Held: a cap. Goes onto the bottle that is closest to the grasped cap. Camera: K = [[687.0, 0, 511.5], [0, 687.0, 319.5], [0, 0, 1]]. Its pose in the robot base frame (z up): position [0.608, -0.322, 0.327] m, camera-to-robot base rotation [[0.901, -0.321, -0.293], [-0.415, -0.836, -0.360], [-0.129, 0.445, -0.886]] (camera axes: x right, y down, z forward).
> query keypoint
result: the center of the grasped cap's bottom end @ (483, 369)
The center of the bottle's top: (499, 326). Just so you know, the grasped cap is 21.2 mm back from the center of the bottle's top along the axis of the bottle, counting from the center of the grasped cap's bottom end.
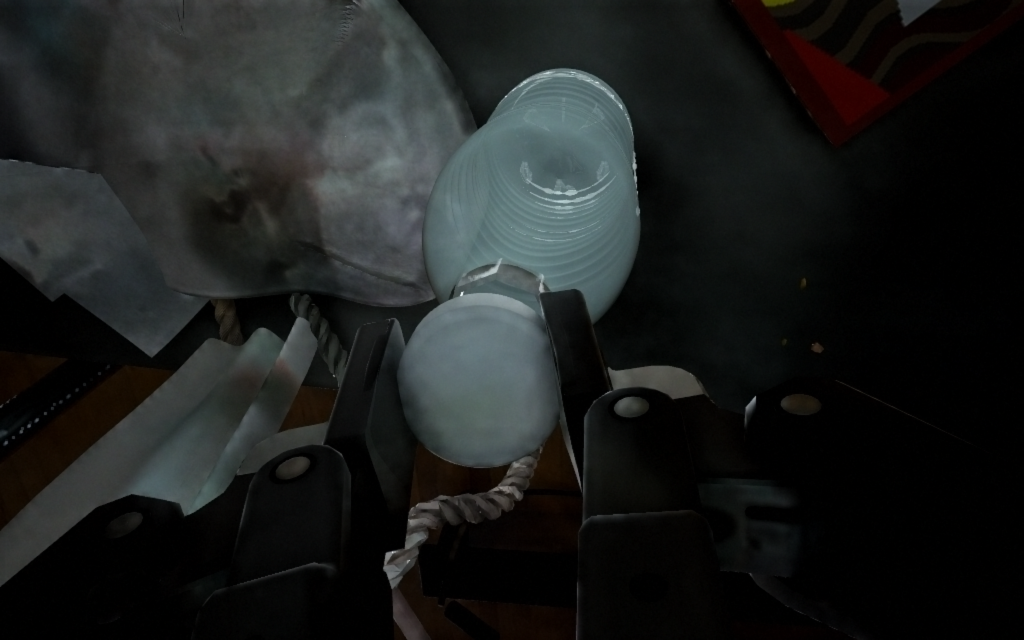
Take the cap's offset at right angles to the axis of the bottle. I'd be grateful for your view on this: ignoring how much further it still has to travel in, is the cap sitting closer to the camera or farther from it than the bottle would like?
closer
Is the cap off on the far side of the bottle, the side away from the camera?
No
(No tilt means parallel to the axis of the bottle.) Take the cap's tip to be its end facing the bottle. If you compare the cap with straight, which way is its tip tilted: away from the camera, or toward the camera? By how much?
Away from the camera, 14 degrees
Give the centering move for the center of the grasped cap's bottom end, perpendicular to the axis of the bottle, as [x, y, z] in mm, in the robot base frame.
[-0.9, -1.4, 0.0]
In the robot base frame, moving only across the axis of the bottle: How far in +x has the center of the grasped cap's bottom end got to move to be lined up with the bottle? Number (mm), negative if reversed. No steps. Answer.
-0.9
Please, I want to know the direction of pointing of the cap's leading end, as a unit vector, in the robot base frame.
[-0.21, -0.15, -0.97]
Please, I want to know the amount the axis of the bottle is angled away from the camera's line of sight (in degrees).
28°
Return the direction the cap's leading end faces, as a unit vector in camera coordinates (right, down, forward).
[0.00, -0.24, 0.97]
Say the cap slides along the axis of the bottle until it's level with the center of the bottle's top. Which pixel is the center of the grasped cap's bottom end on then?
(500, 319)
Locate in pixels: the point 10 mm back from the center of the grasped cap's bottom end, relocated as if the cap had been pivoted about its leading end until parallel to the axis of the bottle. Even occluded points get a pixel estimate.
(474, 399)
